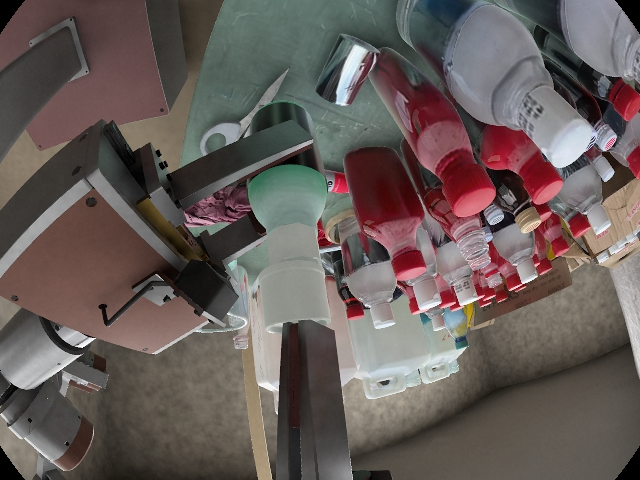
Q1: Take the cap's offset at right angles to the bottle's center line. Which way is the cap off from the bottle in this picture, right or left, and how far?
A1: Left, 2.7 mm
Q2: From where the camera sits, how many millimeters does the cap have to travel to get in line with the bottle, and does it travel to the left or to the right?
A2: 2.7 mm, to the right
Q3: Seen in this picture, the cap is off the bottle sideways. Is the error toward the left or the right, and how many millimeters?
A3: Toward the left, 2.7 mm
